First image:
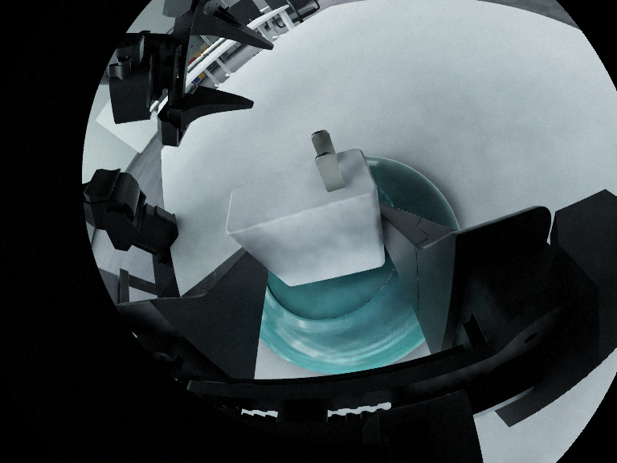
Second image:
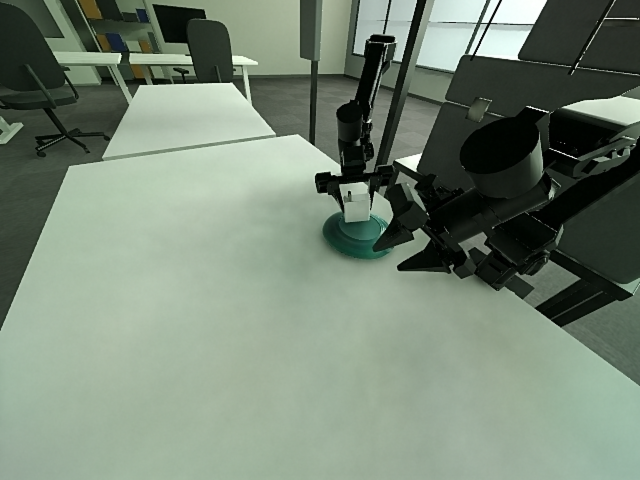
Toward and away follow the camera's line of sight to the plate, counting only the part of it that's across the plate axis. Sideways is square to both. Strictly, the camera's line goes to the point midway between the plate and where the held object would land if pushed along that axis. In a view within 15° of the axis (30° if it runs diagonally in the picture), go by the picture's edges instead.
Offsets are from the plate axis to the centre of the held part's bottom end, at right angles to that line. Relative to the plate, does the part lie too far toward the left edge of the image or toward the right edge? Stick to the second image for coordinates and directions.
It lies too far toward the left edge.
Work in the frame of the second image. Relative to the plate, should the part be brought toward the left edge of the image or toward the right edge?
It should be brought toward the right edge.
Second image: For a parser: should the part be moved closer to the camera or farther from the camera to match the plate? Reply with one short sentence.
It should be moved closer to the camera.
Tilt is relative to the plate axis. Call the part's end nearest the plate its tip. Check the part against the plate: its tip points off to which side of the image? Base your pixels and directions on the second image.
Right
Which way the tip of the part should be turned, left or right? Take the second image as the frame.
It should be turned to the left.
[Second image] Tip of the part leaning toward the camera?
No
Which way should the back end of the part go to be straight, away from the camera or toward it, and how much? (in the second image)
Away from the camera, 6 degrees.
